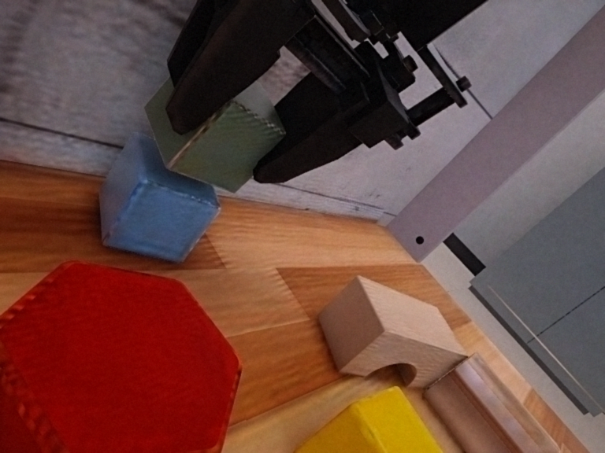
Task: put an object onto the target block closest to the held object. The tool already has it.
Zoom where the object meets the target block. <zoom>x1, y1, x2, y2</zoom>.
<zoom>50, 0, 300, 250</zoom>
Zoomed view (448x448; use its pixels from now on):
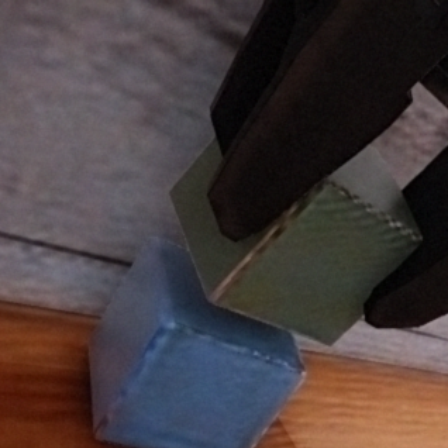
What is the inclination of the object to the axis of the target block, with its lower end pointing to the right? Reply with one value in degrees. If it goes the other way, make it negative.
-8
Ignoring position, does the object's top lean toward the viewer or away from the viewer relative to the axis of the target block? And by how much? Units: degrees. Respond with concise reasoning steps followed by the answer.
Lower end at (251, 272)
20 mm back along its center line: (320, 199)
If it were straight, that would be at (307, 187)
The difference has a component of 0.8 px toward the viewer
At about 1.58 px/mm, that's 0.8 / 1.58 = 0.5 mm
Its top leans asin(0.5 / 20) = 1° that way, so its lower end points away from the viewer
Answer: 1 deg toward
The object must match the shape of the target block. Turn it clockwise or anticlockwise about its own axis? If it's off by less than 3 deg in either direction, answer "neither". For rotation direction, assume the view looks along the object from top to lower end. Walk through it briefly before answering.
Across its lower end, its midline runs from (185, 244) to (306, 296)
Matched to the target block, that would run from (182, 232) to (310, 306)
So it's rolled about 12° anticlockwise
Answer: Clockwise
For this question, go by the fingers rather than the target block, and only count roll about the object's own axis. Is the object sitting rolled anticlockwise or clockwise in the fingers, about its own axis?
Anticlockwise
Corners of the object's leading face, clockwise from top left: (164, 189), (284, 247), (331, 349), (207, 304)
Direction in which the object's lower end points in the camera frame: [-0.72, 0.60, 0.35]
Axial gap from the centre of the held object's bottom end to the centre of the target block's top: 7.6 mm
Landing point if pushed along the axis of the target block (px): (231, 302)
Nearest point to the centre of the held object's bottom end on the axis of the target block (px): (250, 272)
